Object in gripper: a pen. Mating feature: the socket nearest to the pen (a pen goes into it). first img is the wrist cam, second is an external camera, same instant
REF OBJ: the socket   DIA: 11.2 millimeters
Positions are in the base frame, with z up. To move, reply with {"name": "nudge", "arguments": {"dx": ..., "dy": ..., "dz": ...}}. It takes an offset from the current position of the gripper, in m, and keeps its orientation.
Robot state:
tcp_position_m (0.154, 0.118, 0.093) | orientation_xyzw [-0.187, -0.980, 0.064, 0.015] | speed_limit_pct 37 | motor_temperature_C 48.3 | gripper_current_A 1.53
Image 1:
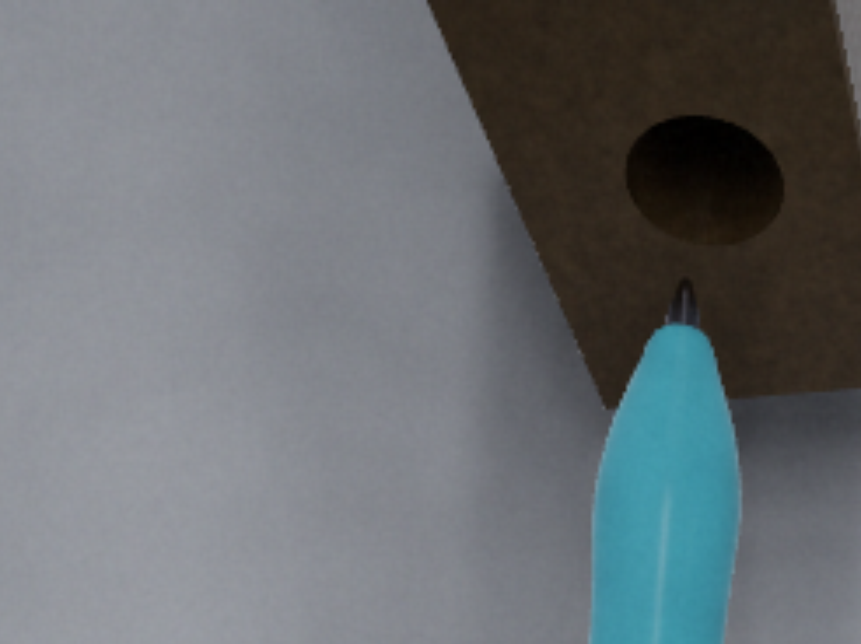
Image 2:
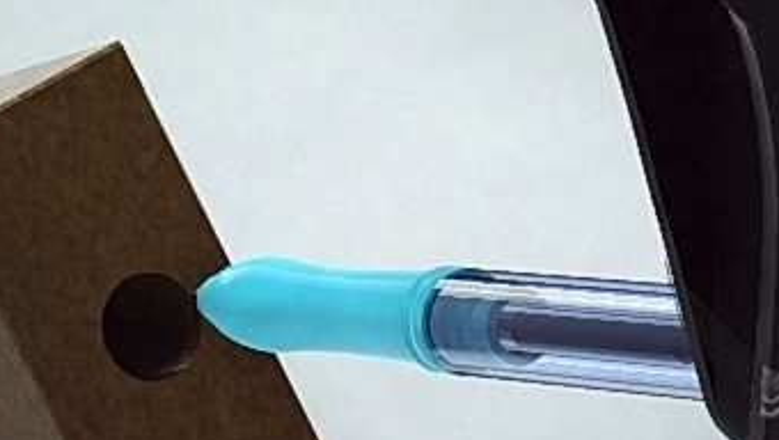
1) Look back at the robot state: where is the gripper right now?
(0.154, 0.118, 0.093)
